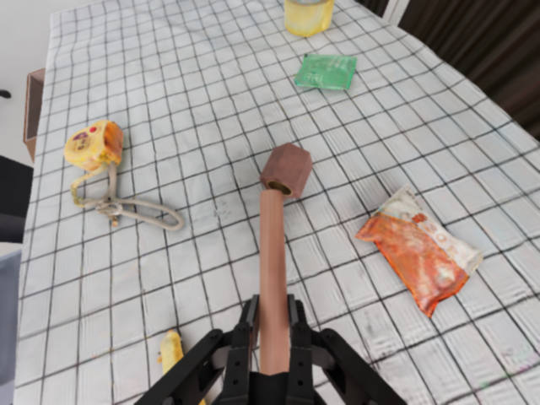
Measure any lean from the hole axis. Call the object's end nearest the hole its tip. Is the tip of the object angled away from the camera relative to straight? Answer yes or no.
yes
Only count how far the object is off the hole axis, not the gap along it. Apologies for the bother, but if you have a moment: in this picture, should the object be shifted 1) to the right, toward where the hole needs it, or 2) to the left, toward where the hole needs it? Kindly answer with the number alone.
1
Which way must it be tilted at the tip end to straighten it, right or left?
right
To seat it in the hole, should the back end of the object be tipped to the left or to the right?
left
